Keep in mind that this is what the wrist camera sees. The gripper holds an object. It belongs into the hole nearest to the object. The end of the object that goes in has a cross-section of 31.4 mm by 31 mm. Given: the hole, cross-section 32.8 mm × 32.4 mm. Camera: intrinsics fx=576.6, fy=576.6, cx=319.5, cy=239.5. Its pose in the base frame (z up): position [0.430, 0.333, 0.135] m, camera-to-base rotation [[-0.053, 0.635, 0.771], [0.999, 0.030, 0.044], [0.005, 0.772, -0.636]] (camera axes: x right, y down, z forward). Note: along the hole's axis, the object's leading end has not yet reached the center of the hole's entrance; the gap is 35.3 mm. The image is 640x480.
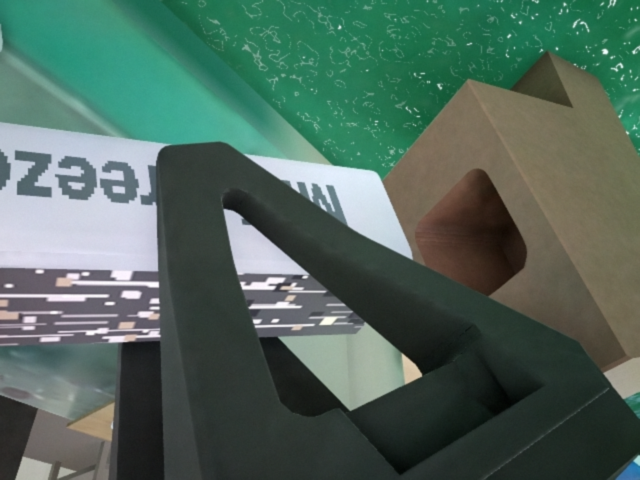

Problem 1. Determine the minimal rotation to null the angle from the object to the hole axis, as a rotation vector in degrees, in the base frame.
[-2, 0, -3]
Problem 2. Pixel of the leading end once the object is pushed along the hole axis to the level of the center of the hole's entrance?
[466, 258]
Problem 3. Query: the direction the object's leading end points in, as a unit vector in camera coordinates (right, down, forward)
[0.87, 0.05, 0.49]
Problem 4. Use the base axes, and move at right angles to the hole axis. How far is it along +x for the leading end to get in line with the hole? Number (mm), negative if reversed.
-2.2
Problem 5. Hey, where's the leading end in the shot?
[362, 253]
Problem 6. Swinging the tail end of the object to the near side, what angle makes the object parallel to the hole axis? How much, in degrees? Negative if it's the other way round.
4
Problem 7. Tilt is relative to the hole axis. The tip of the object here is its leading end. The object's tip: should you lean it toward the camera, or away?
away
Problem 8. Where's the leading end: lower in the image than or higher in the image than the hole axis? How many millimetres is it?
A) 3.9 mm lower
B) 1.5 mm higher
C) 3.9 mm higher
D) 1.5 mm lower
A
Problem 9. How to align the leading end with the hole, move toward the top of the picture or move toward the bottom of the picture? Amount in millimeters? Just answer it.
3.9 mm up
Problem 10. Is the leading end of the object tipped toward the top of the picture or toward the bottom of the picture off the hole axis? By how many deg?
0 degrees
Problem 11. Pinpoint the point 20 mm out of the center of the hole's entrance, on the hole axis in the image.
[410, 240]
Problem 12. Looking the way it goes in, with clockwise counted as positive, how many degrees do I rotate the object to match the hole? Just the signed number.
+3
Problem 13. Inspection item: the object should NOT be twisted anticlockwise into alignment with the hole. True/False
True
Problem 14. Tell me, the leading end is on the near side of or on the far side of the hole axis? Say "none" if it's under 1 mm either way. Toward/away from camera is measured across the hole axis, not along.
none
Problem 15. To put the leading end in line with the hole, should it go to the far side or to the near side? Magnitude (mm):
0.5 mm to the far side
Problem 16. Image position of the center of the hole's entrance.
[465, 243]
